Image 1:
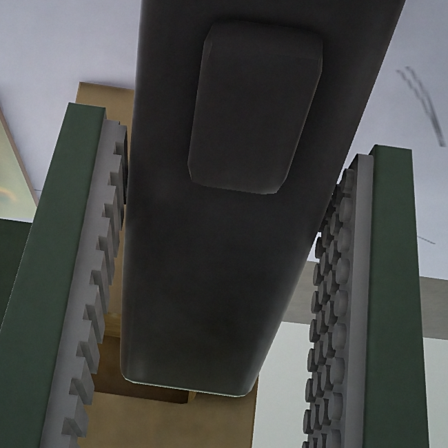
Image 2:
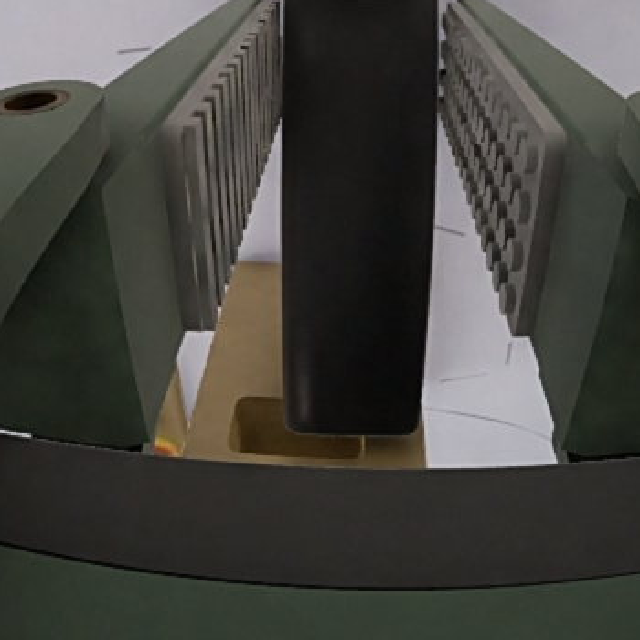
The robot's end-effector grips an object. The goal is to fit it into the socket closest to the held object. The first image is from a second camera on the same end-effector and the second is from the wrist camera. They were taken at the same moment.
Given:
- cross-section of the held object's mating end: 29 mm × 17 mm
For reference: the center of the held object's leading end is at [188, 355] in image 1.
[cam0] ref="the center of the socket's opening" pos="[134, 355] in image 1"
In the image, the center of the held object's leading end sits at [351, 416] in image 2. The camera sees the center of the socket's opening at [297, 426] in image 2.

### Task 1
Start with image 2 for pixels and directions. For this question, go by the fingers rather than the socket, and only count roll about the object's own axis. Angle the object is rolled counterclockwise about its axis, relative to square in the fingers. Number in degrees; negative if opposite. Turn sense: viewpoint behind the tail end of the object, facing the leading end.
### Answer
0.0

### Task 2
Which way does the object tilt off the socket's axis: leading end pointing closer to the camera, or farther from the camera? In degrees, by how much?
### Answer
closer, 12.0°

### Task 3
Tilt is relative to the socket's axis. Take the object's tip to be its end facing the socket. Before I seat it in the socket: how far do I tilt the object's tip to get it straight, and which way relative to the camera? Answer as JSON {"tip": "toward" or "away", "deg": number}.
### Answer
{"tip": "away", "deg": 12.0}

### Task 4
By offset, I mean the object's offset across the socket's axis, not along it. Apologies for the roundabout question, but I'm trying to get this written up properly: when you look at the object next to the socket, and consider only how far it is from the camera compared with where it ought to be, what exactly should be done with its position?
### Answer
Move it closer to the camera

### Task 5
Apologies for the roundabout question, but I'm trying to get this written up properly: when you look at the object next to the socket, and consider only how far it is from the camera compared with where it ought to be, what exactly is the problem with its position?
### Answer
It's too far from the camera

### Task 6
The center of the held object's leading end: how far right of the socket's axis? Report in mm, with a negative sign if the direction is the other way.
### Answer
+11.9

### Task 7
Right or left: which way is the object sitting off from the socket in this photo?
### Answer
right
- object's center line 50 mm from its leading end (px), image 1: [211, 249]
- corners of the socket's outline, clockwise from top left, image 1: [76, 307], [205, 326], [195, 406], [61, 386]
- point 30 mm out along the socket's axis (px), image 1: [135, 332]
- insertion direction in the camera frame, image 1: [-0.07, 0.36, 0.93]
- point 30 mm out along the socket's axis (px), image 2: [295, 324]
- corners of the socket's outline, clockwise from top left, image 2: [237, 395], [364, 401], [364, 460], [225, 452]
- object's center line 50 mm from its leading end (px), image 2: [357, 199]
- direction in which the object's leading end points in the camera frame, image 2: [0.00, 0.97, 0.25]
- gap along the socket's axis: 2.5 mm
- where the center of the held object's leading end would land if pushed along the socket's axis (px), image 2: [351, 424]
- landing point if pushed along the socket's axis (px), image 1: [188, 356]
